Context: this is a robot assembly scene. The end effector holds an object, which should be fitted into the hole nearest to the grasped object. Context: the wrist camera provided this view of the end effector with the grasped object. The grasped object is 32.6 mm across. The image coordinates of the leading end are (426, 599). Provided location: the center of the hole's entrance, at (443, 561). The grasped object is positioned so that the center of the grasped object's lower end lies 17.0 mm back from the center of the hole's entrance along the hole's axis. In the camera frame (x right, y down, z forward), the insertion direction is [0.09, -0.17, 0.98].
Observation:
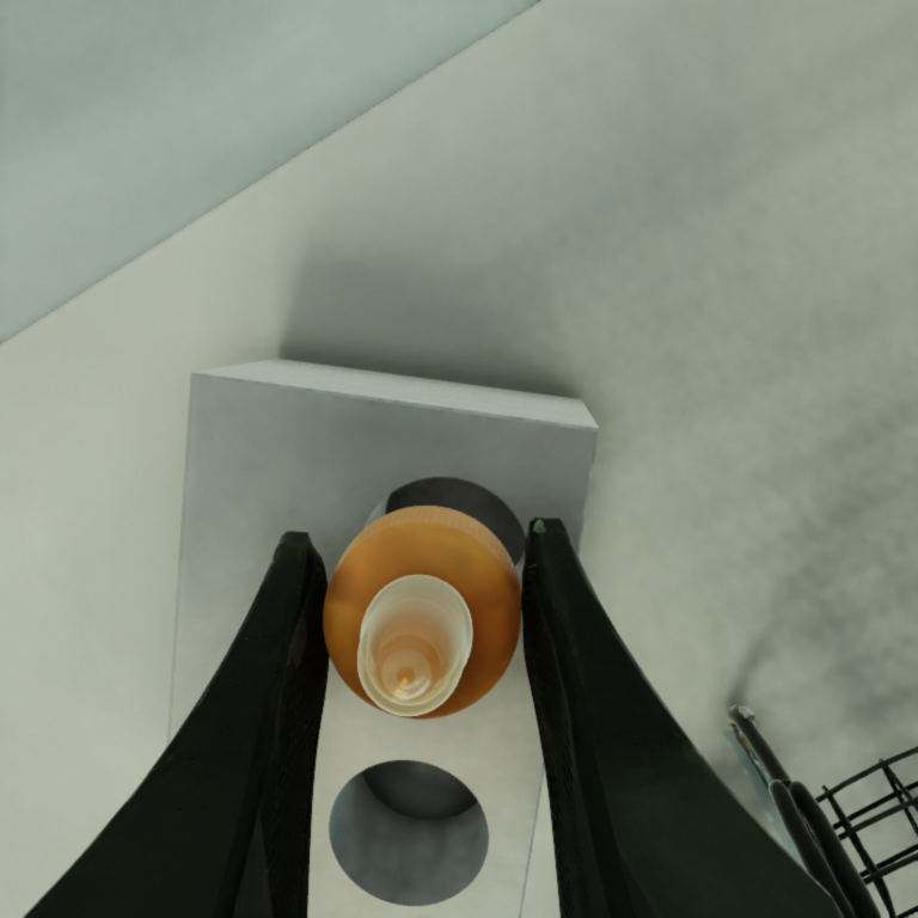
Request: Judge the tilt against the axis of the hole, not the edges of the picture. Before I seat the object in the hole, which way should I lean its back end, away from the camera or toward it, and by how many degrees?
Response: Away from the camera, by 12.6 degrees.
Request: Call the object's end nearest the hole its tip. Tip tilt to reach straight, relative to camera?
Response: 12.6° toward the camera.
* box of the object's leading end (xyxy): [332, 505, 520, 694]
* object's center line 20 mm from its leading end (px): (418, 618)
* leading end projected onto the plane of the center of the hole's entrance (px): (437, 569)
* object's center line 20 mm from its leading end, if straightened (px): (409, 645)
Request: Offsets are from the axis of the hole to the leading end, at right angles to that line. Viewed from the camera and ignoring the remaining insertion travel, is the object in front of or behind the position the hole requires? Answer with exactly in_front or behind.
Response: behind
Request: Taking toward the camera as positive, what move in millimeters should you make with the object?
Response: 1.9 mm
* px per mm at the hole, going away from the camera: 4.9
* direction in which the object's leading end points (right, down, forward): [0.02, 0.04, 1.00]
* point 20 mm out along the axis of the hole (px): (430, 596)
